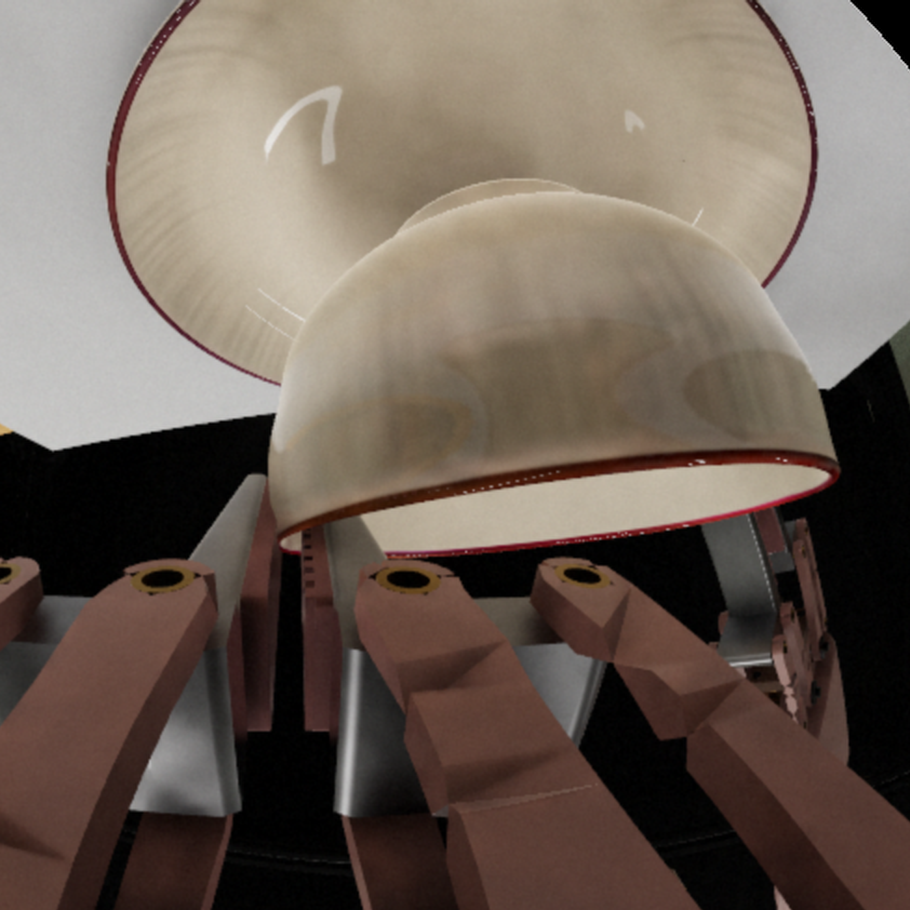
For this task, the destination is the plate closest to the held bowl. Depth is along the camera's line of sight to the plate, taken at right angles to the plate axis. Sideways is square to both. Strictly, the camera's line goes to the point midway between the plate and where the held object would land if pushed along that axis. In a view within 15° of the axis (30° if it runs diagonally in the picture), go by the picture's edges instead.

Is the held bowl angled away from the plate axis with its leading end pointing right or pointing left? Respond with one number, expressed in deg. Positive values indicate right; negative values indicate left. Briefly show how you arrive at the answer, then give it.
Leading end at (501, 255)
50 mm back along its center line: (547, 454)
If it were straight, that would be at (542, 448)
The difference has a component of 3.9 px right
At about 4.76 px/mm, that's 3.9 / 4.76 = 0.8 mm
Its rear end leans asin(0.8 / 50) = 1° that way, so its leading end points left
Final answer: -1
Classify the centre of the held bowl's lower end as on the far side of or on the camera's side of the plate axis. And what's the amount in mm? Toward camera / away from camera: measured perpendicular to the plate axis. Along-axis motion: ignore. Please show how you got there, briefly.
Leading end at (501, 255), plate at (489, 252)
Gap along the axis ≈ 5.3 mm
Pushed straight in, it lands at (497, 240)
Its miss has a component of 11.0 px towards the camera
Scale that way ≈ 2.6 px/mm
Offset = 11.0 / 2.6 = 4.2 mm
Final answer: Camera's side, 4.2 mm
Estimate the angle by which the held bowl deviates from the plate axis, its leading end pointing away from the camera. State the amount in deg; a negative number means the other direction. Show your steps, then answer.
If it were straight, the held bowl would be seen about 50° from end-on
It's seen about 56° from end-on
Its rear end leans 56 - 50 = 6° away from the camera, so its leading end points towards the camera
Final answer: -6
